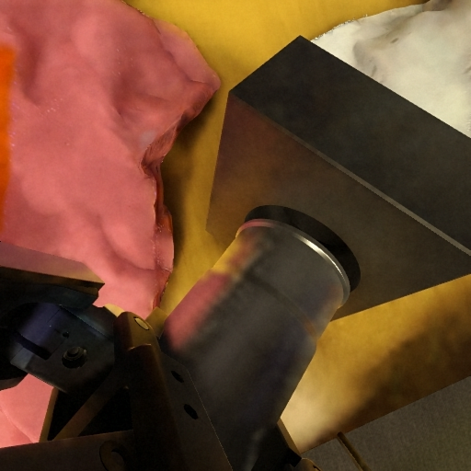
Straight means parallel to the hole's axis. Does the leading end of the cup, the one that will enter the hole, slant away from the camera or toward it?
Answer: away
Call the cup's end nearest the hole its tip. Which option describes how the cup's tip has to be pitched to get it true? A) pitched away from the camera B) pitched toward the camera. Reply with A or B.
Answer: B
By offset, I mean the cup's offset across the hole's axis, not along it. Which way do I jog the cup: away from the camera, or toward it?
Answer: away
